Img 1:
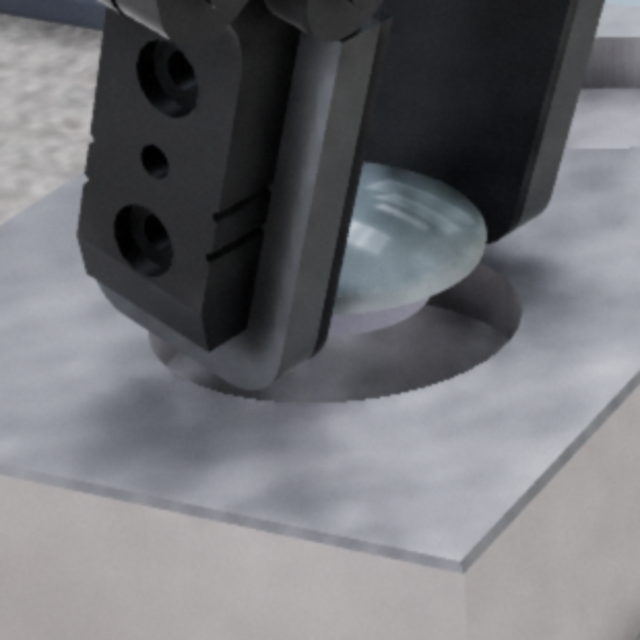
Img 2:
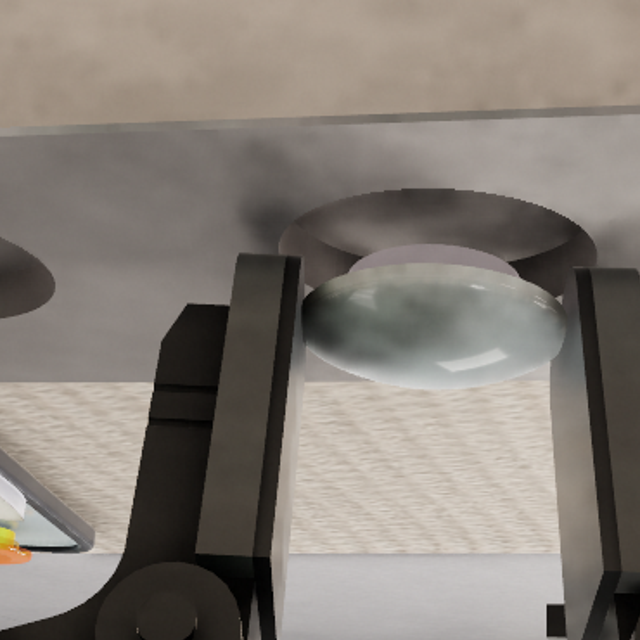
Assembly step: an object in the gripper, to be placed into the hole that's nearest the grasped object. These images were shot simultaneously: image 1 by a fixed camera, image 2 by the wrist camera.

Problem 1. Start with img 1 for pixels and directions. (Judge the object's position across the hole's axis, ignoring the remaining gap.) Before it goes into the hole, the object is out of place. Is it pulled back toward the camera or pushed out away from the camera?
Pushed out
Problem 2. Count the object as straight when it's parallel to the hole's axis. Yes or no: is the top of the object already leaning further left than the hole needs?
no
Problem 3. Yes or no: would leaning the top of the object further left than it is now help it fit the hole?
yes
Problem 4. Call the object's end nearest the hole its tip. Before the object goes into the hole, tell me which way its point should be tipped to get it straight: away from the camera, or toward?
Toward
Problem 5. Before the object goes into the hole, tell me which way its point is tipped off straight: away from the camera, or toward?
Away
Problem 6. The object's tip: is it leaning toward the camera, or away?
away
